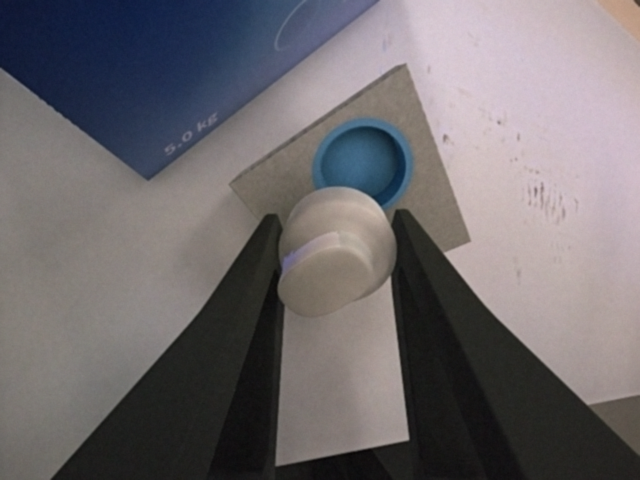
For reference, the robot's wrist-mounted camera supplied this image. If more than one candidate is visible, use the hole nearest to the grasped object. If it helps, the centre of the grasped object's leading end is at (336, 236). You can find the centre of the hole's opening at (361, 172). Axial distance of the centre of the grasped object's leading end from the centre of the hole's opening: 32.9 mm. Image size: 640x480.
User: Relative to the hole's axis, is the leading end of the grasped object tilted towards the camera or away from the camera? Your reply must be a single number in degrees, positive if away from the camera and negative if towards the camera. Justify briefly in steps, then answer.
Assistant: If it were straight, the grasped object would be seen about 31° from end-on
It's seen about 26° from end-on
Its rear end leans 31 - 26 = 5° towards the camera, so its leading end points away from the camera
So: 5
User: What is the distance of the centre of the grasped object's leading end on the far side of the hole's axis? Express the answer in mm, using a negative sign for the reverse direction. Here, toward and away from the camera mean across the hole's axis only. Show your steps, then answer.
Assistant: Leading end at (336, 236), hole at (361, 172)
Gap along the axis ≈ 32.9 mm
Pushed straight in, it lands at (335, 198)
Its miss has a component of 19.8 px away from the camera
Scale that way ≈ 2.23 px/mm
Offset = 19.8 / 2.23 = 8.9 mm
So: 8.9
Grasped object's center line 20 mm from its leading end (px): (337, 270)
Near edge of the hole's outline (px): (355, 127)
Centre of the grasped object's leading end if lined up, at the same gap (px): (372, 205)
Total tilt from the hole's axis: 5°
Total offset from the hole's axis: 15.6 mm
